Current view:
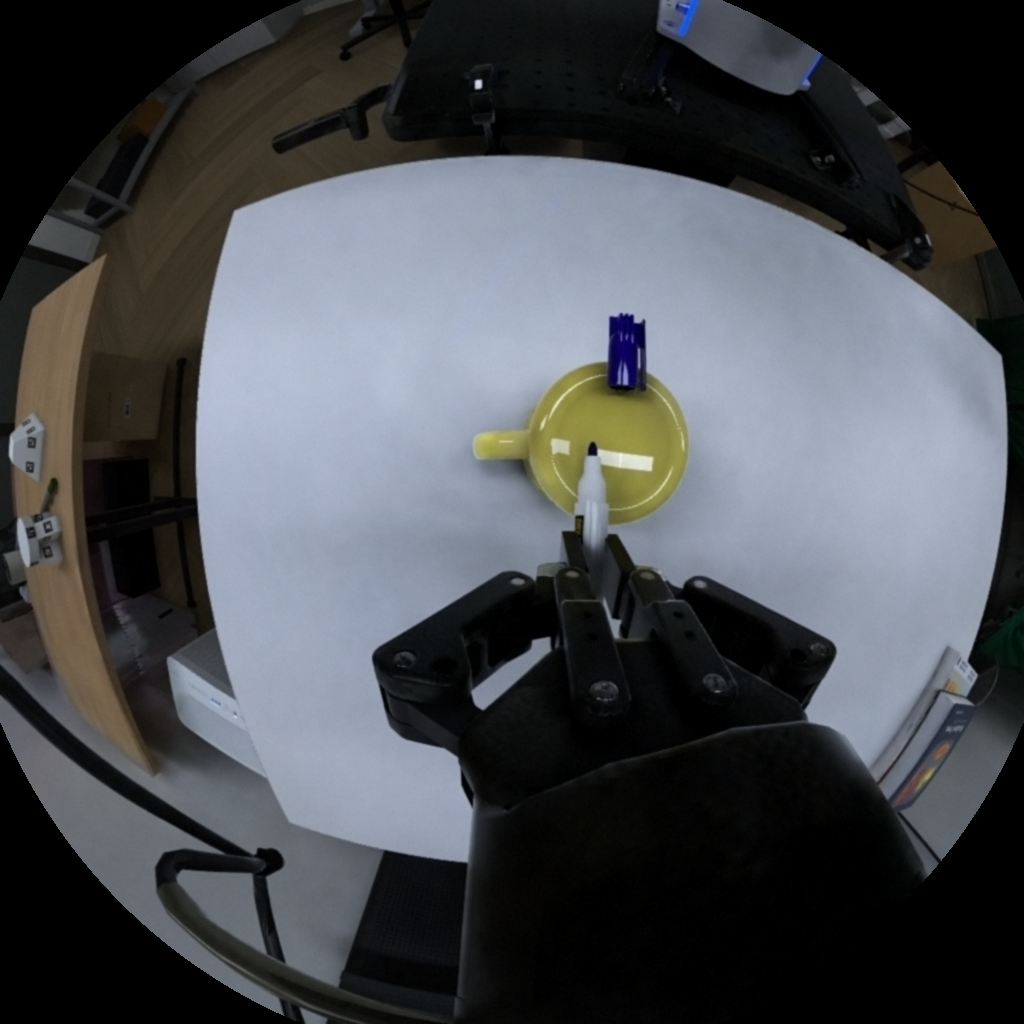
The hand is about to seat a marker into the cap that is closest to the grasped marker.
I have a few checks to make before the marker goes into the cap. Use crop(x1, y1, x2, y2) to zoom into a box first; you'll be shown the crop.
crop(510, 340, 690, 520)
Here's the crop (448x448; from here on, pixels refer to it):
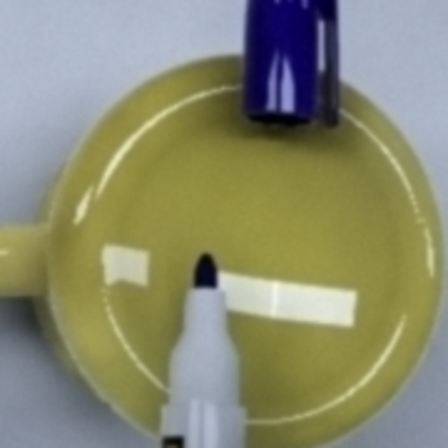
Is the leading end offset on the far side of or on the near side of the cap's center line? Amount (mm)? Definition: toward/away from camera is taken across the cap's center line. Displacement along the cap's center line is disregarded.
Hard to tell from this view: somewhere between 24.0 mm to the near side and 12.0 mm to the near side. A closer look or another angle would help.
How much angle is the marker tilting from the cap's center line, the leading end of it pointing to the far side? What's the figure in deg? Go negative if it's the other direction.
12
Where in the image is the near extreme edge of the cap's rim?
[280, 113]
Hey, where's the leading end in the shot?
[206, 252]
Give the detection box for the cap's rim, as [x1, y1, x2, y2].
[246, 112, 311, 125]
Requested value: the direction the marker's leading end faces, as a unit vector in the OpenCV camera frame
[0.04, -1.00, 0.06]
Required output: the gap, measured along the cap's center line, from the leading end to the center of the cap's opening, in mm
28.5
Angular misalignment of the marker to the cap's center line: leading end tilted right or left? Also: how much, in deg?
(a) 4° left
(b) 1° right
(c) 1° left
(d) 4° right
a
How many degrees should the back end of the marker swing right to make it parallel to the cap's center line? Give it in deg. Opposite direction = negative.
-4
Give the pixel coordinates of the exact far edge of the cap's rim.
[278, 125]
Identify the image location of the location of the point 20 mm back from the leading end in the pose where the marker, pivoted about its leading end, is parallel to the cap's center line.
[198, 360]
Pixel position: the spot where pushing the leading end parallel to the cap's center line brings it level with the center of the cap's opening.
[213, 100]
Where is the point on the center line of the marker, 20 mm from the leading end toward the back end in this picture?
[204, 360]
